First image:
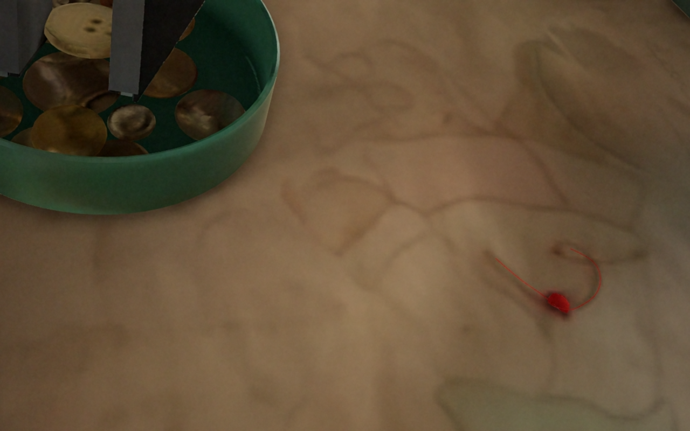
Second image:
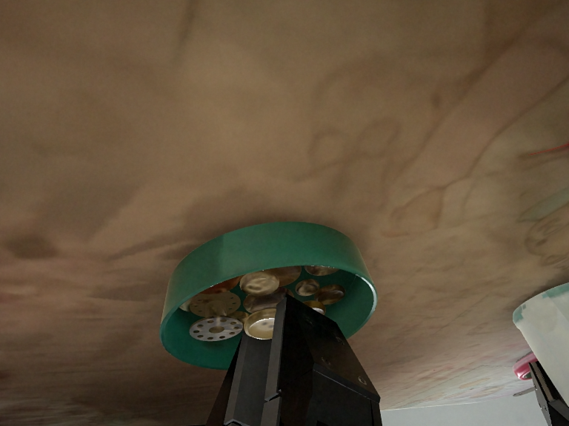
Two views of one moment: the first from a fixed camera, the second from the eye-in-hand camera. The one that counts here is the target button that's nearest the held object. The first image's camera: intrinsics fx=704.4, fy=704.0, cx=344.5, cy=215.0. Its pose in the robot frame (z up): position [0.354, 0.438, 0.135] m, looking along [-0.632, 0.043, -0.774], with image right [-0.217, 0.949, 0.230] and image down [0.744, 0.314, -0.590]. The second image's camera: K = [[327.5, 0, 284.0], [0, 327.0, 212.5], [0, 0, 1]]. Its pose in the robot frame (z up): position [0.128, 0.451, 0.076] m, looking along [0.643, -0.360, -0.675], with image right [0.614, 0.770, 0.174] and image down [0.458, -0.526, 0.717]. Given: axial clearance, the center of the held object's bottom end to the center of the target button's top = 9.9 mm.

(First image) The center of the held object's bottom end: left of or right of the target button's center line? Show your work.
Leading end at (89, 37), target button at (73, 79)
Gap along the axis ≈ 9.9 mm
Pushed straight on, it lands at (91, 69)
Its miss has a component of 19.5 px right
Scale that way ≈ 4.32 px/mm
Offset = 19.5 / 4.32 = 4.5 mm
Answer: Right

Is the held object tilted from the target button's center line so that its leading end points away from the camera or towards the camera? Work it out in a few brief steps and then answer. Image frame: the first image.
If it were straight, the held object would be seen about 50° from end-on
It's seen about 55° from end-on
Its rear end leans 55 - 50 = 5° away from the camera, so its leading end points towards the camera
Answer: Towards

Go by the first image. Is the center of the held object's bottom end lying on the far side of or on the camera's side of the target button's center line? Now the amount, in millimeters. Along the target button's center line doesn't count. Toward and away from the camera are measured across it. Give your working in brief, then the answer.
The first image: leading end at (89, 37), target button at (73, 79)
The second image: leading end at (268, 319), target button at (269, 303)
Let g be the gap along the axis, d the offset away from the first image's camera, and s the offset to the right in the first image
s ≈ 4.5 mm
In the first image it looks 9.7 mm out along the axis: 0.73 g + 0.69 d - 0.01 s = 9.7
In the second image it looks 6.1 mm out along the axis: 0.88 g - 0.2 d - 0.42 s = 6.1
Solving: g = 9.9 mm, d = 3.6 mm
Answer: 3.6 mm to the far side

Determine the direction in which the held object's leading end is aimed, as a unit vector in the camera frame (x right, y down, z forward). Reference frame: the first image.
[-0.23, 0.67, 0.71]

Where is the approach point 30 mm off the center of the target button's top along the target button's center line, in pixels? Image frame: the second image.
(280, 374)

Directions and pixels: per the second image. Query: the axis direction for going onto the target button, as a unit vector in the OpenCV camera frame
[-0.17, -0.72, 0.68]

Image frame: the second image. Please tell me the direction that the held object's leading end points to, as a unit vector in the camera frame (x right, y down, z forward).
[-0.09, -0.68, 0.73]

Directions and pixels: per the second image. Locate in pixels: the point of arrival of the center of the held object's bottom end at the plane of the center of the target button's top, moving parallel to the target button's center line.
(265, 297)
